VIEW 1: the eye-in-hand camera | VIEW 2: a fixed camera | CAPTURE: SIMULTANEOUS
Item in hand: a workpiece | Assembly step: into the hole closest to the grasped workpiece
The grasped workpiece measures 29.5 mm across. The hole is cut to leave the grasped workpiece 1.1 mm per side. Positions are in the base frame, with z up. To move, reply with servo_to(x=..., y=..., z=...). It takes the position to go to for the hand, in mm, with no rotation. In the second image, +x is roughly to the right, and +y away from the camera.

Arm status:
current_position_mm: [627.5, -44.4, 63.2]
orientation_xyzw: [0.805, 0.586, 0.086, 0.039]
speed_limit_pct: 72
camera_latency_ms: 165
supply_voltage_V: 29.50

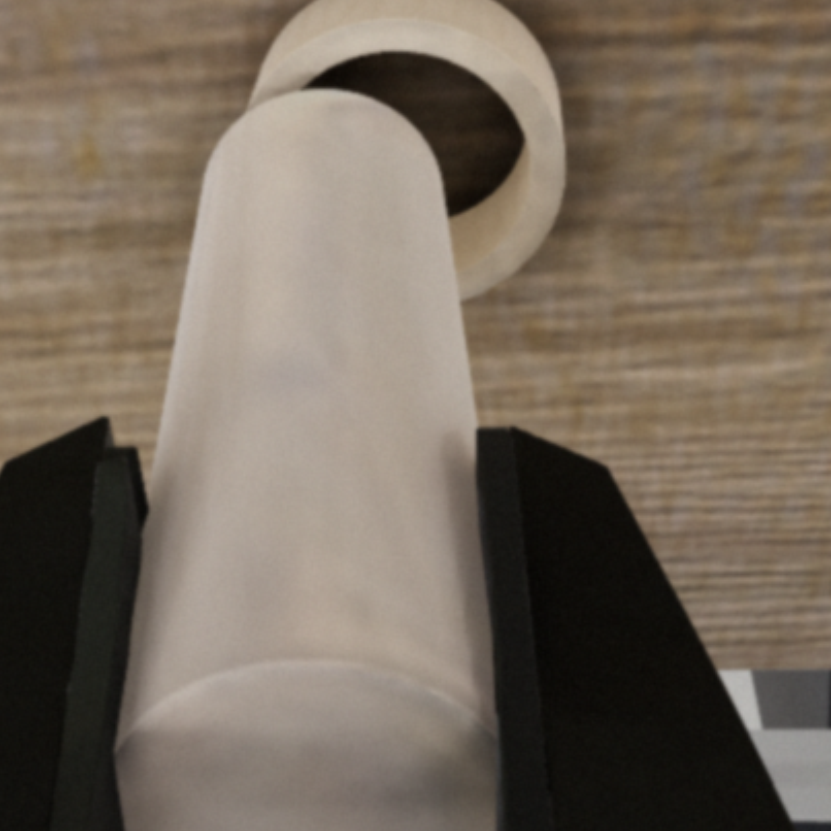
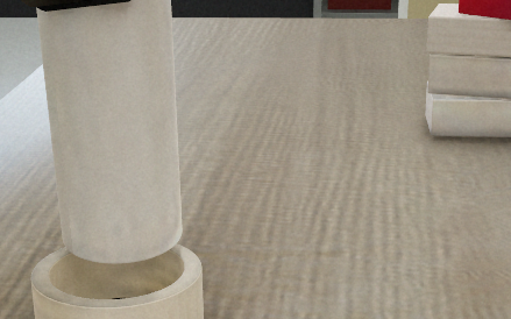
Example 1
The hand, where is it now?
[627.5, -44.4, 63.2]

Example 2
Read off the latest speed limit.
72%

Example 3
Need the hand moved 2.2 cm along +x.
servo_to(x=649.5, y=-44.4, z=63.2)
